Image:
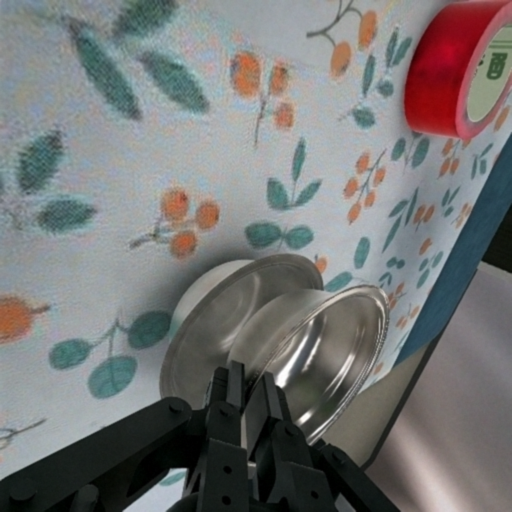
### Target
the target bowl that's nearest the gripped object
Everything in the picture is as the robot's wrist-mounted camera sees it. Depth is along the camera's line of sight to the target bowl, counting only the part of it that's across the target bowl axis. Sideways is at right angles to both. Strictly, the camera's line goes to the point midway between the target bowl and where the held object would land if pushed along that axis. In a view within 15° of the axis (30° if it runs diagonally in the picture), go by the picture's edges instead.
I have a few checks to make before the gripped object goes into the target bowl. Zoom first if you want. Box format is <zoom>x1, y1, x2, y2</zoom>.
<zoom>130, 230, 410, 510</zoom>
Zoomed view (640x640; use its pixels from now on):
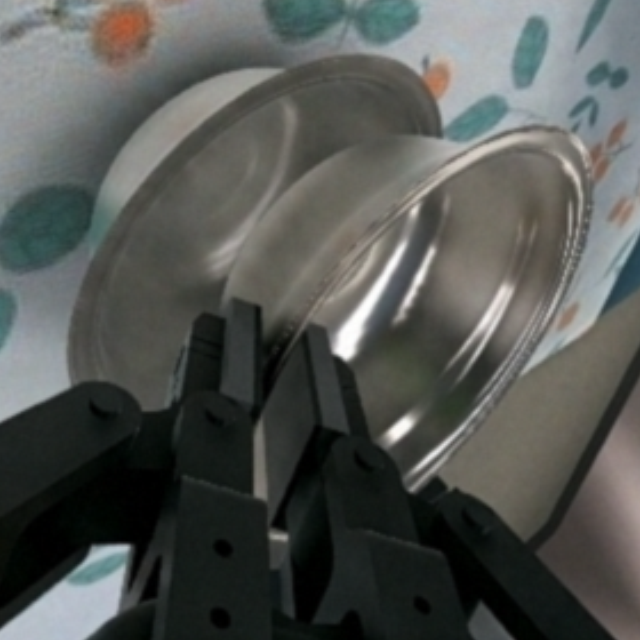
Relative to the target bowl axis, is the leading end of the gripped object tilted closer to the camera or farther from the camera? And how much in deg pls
2° farther
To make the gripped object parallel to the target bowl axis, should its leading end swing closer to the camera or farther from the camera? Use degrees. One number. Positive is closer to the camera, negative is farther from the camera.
+2
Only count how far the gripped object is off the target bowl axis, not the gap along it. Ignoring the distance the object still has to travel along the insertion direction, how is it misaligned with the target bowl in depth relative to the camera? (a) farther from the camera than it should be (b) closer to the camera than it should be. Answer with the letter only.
a
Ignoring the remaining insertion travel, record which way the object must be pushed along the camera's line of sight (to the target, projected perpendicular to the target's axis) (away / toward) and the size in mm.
Toward, 7.2 mm
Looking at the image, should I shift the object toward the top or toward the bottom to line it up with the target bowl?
Shift it toward the bottom of the image.
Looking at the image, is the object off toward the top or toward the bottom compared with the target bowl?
It's off toward the top of the image.
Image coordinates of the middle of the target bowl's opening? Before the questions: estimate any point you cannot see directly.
[284, 256]
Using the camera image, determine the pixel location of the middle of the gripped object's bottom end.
[324, 252]
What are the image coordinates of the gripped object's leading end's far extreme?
[364, 293]
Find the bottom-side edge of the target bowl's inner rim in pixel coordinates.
[136, 415]
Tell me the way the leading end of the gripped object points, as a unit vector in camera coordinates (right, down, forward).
[-0.61, -0.41, 0.68]
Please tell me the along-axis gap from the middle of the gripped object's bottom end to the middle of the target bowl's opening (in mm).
4.7
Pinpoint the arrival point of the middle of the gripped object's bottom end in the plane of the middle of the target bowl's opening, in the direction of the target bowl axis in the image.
[314, 242]
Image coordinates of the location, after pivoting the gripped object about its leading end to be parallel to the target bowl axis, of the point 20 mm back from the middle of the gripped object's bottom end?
[369, 295]
